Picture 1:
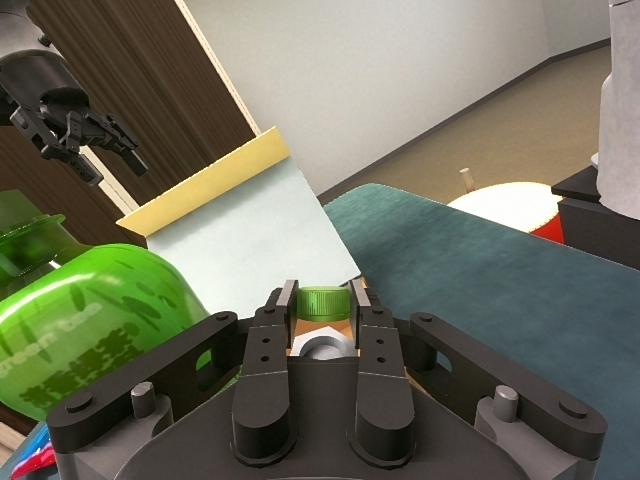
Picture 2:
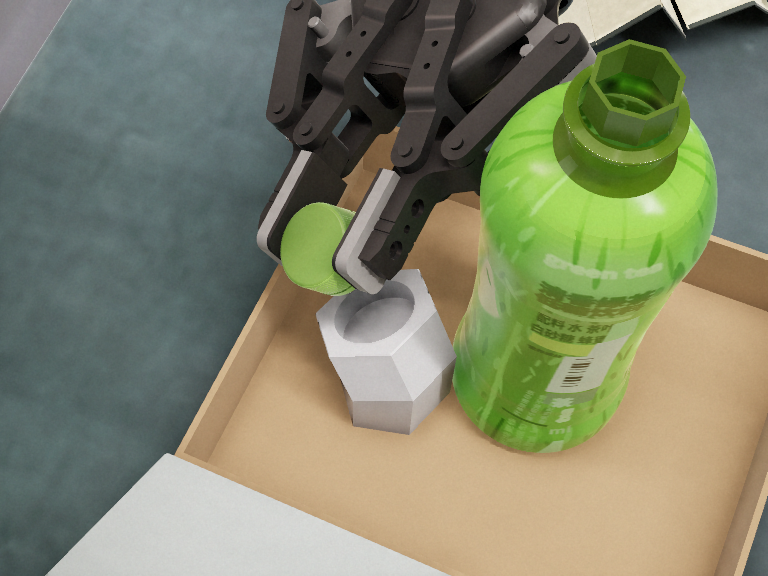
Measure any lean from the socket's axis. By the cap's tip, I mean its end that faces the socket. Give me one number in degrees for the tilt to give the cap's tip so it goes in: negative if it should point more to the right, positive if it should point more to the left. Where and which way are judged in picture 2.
+29°

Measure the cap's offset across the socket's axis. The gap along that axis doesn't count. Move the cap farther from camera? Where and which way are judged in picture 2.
Yes

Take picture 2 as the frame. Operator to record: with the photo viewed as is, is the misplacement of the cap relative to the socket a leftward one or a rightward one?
Leftward

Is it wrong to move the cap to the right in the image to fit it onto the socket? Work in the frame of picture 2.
No

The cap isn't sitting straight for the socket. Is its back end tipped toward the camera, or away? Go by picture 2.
Toward

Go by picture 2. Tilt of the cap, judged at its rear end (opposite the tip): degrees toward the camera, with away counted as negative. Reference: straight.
21°

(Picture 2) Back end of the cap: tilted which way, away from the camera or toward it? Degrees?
Toward the camera, 21°
